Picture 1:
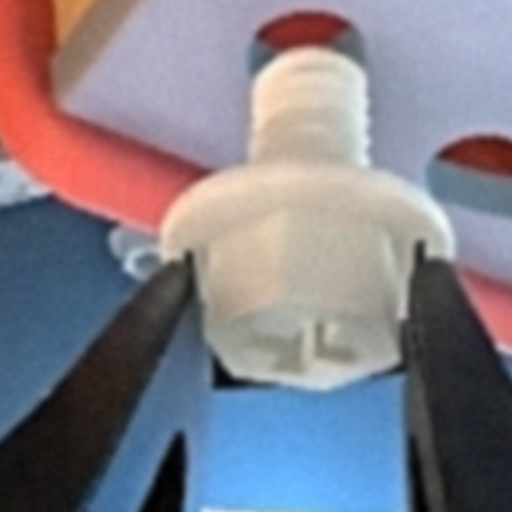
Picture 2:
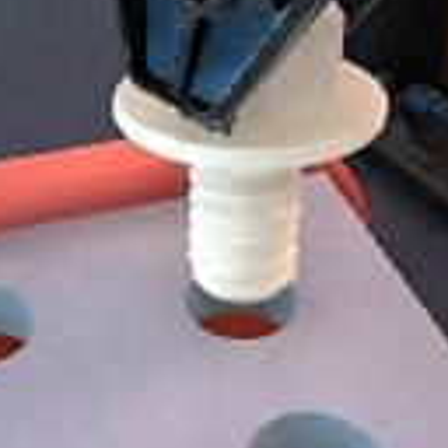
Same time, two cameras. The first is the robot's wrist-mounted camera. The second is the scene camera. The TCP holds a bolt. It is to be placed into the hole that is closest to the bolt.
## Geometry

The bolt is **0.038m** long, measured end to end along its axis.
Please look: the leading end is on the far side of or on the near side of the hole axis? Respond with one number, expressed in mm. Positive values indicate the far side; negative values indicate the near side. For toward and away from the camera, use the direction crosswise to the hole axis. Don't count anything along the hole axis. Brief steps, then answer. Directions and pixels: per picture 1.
Picture 1: leading end at [313, 74], hole at [306, 55]
Picture 2: leading end at [241, 281], hole at [240, 300]
Let g be the gap along the axis, d the offset away from picture 1's camera, and s the offset to the right in picture 1
s ≈ 0.6 mm
In picture 1 it looks 2.5 mm out along the axis: 0.7 g + 0.72 d = 2.5
In picture 2 it looks 0.0 mm across the axis (right is positive): -0.89 d - 0.46 s = 0.0
Solving: g = 3.9 mm, d = -0.3 mm
Final answer: -0.3

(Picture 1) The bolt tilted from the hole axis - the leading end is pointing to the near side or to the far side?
Near side

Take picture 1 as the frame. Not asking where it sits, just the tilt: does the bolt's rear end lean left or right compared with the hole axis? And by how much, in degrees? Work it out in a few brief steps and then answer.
Leading end at [313, 74]
30 mm back along its center line: [309, 281]
If it were straight, that would be at [342, 270]
The difference has a component of 34.8 px left
At about 9.16 px/mm, that's 34.8 / 9.16 = 3.8 mm
Its rear end leans asin(3.8 / 30) = 7° that way, so its leading end points right
Final answer: 7° left
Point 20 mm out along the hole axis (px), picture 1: [323, 174]
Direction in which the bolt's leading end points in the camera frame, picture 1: [0.01, -0.79, 0.61]
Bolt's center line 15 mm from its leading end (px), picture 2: [245, 183]
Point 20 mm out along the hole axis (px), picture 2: [243, 182]
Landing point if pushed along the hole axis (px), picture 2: [240, 303]
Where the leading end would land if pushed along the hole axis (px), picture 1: [310, 53]
